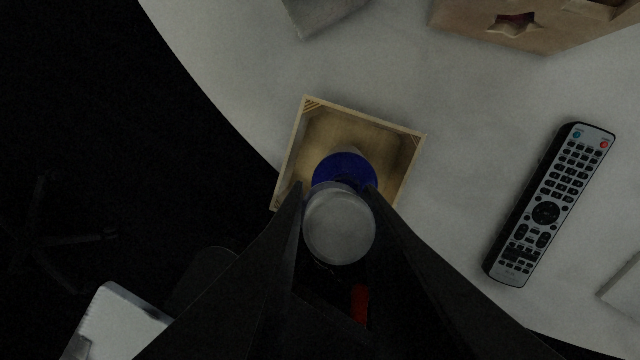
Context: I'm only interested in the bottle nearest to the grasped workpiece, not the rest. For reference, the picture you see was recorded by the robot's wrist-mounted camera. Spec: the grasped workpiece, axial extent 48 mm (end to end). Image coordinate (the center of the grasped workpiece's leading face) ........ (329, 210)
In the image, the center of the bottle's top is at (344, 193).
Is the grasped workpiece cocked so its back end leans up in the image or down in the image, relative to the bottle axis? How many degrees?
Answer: Up, 11°
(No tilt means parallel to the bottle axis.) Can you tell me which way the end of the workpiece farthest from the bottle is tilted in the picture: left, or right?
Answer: Right
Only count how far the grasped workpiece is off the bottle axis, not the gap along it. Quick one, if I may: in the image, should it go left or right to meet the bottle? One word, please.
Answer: right
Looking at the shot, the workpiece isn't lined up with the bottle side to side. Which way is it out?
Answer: Left
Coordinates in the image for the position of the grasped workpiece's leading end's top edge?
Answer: (329, 181)
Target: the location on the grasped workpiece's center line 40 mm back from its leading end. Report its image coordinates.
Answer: (338, 224)
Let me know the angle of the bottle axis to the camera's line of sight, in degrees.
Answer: 14°
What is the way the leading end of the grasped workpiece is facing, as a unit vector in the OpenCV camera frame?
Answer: [-0.03, 0.01, 1.00]
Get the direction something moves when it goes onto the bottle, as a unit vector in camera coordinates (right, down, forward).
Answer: [0.10, -0.19, 0.98]
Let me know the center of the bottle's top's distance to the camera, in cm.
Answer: 15.6 cm
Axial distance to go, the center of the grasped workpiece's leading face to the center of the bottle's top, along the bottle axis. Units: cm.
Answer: Hard to tell from nearly end-on: roughly 3.4 to 5.1 cm. A look from the side would help.
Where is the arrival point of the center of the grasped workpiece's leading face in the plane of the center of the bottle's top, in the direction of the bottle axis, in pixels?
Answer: (333, 192)
